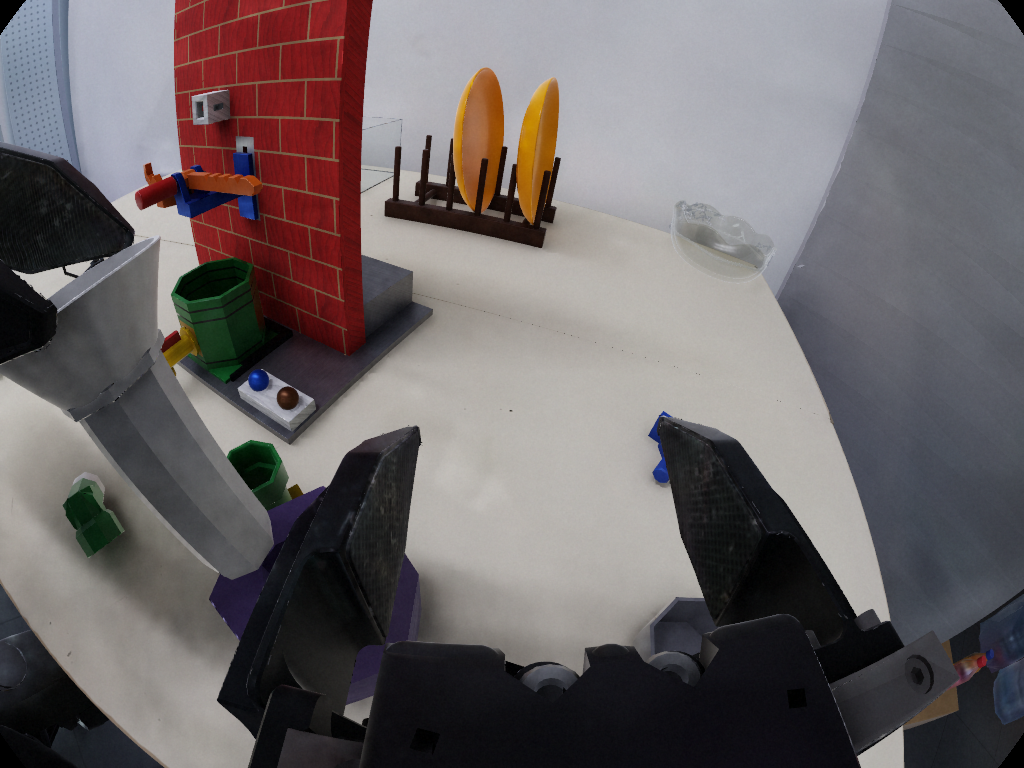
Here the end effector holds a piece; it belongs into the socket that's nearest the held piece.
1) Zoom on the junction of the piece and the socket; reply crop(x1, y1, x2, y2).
crop(0, 140, 570, 710)
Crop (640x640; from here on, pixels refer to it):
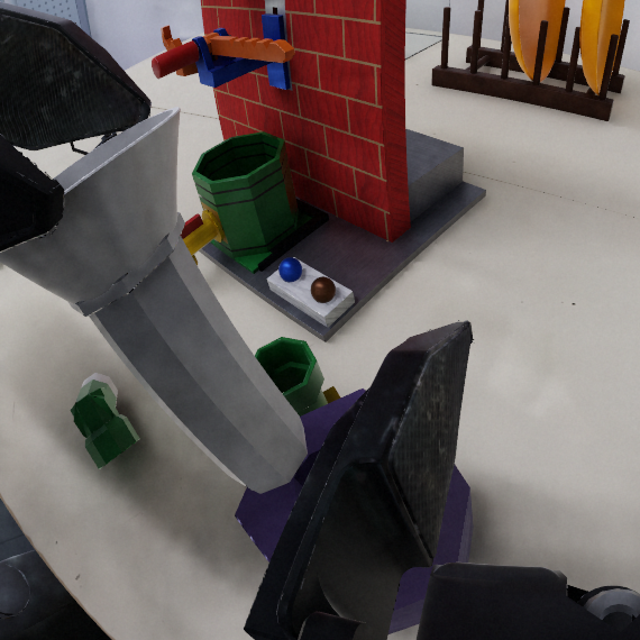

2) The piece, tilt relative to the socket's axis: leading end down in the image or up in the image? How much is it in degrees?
1° up

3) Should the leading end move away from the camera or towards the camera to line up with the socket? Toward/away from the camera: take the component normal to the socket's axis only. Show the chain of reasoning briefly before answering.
Leading end at [272, 455], socket at [326, 475]
Gap along the axis ≈ 27.8 mm
Pushed straight in, it lands at [328, 512]
Its miss has a component of 27.8 px towards the camera
Scale that way ≈ 2.41 px/mm
Offset = 27.8 / 2.41 = 11.5 mm
Answer: Away

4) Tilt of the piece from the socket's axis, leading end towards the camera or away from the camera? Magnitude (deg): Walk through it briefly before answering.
Leading end at [272, 455]
50 mm back along its center line: [148, 300]
If it were straight, that would be at [149, 291]
The difference has a component of 5.9 px towards the camera
At about 1.35 px/mm, that's 5.9 / 1.35 = 4.4 mm
Its tail end leans asin(4.4 / 50) = 5° that way, so its leading end points away from the camera
Answer: 5° away
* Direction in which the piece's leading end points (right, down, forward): [0.10, 0.78, 0.61]
